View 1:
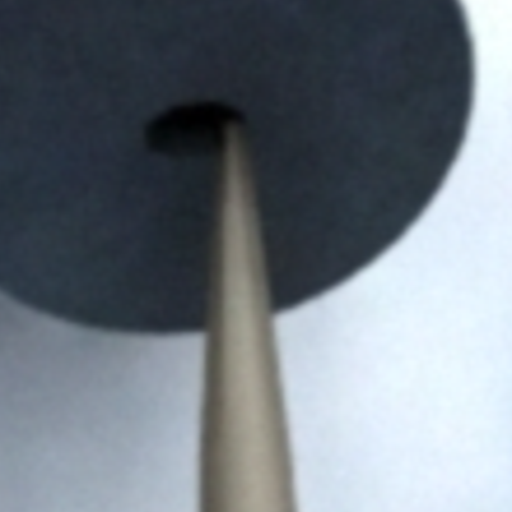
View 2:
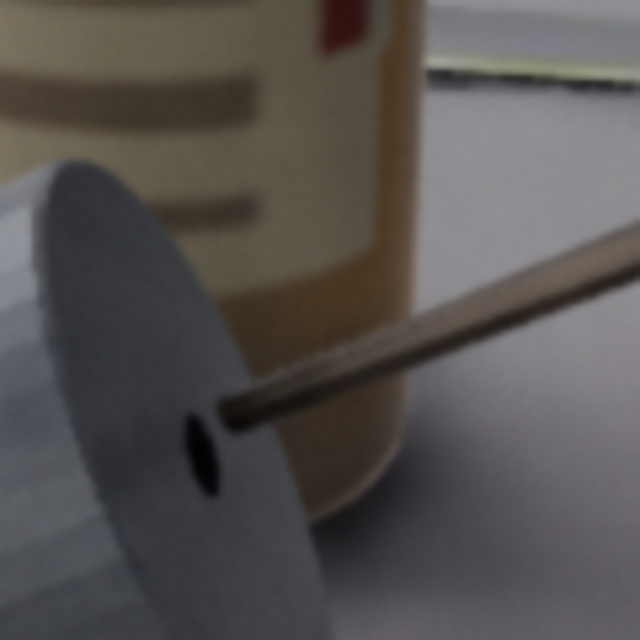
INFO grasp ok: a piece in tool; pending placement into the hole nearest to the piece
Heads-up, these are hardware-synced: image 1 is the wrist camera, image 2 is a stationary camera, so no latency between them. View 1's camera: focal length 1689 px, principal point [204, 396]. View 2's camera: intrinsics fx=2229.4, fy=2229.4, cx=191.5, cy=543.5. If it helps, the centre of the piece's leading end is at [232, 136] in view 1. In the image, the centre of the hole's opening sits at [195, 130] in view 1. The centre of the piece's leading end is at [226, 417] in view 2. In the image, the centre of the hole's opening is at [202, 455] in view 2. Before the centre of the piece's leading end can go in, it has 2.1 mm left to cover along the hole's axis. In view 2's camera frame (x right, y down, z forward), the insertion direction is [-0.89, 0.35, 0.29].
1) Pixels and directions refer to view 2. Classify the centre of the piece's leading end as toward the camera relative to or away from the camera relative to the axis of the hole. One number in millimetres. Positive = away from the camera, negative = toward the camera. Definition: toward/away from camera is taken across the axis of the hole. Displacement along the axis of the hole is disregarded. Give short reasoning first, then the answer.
View 2: leading end at [226, 417], hole at [202, 455]
View 1: leading end at [232, 136], hole at [195, 130]
Let g be the gap along the axis, d the offset away from view 2's camera, and s the offset downward in view 2
s ≈ -1.8 mm
In view 2 it looks 2.5 mm out along the axis: 0.96 g + 0.27 d = 2.5
In view 1 it looks 2.6 mm across the axis (right is positive): 0.81 d - 0.59 s = 2.6
Solving: g = 2.1 mm, d = 1.9 mm
Answer: 1.9

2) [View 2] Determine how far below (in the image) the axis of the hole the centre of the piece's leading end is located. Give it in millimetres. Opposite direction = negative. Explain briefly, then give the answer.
Leading end at [226, 417], hole at [202, 455]
Gap along the axis ≈ 2.1 mm
Pushed straight in, it lands at [199, 428]
Its miss has a component of 25.6 px up in the image
Scale that way ≈ 14.56 px/mm
Offset = 25.6 / 14.56 = 1.8 mm
Answer: -1.8

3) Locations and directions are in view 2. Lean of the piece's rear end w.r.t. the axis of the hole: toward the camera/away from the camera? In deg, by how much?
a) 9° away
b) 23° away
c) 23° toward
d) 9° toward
d
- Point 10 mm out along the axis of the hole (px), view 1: [216, 214]
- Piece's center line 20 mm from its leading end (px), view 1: [239, 305]
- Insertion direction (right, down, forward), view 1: [-0.16, -0.72, 0.68]
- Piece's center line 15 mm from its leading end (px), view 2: [419, 339]
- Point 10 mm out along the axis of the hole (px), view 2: [334, 400]
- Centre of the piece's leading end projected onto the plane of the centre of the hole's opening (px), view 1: [228, 119]

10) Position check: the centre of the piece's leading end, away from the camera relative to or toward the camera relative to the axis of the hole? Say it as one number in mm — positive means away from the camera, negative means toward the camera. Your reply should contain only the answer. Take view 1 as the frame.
-0.2
